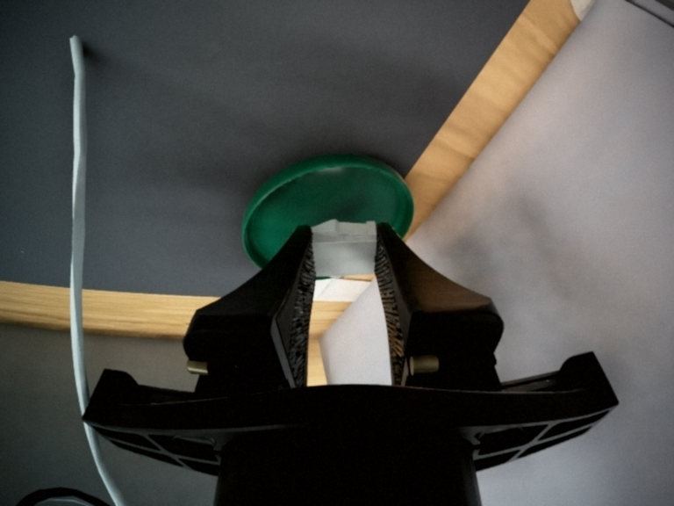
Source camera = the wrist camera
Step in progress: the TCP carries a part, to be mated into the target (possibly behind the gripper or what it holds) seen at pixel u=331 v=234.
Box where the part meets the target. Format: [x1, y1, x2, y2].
[140, 50, 530, 440]
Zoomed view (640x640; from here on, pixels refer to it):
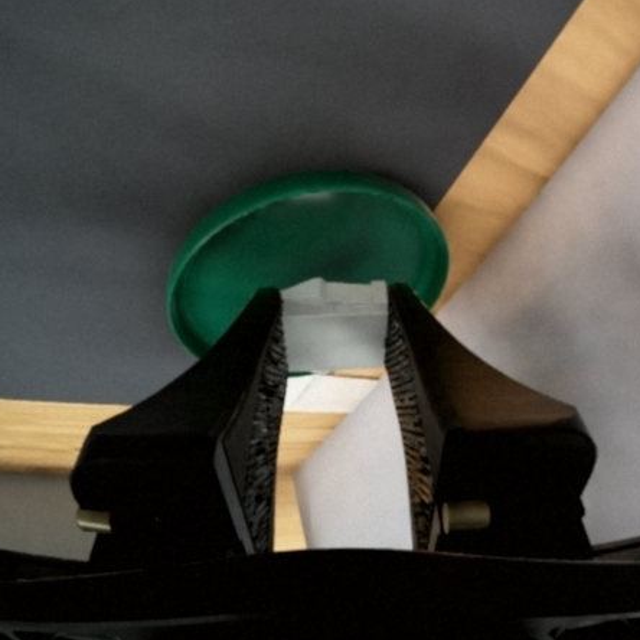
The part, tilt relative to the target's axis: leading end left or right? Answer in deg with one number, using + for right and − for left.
11
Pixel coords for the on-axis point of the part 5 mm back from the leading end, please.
(333, 332)
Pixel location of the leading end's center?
(333, 317)
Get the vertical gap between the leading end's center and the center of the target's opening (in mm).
16.8 mm
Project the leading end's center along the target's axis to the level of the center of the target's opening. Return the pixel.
(318, 270)
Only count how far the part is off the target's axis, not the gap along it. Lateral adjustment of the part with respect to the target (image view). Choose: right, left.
Left
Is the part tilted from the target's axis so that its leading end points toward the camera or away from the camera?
away
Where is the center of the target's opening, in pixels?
(314, 301)
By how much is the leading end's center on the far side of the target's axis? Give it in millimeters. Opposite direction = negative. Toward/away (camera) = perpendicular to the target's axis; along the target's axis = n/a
-13.5
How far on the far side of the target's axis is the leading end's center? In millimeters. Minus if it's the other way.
-13.5
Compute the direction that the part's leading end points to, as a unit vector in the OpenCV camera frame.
[-0.01, -0.76, 0.64]
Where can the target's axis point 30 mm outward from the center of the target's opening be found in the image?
(338, 387)
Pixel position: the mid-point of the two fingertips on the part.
(334, 322)
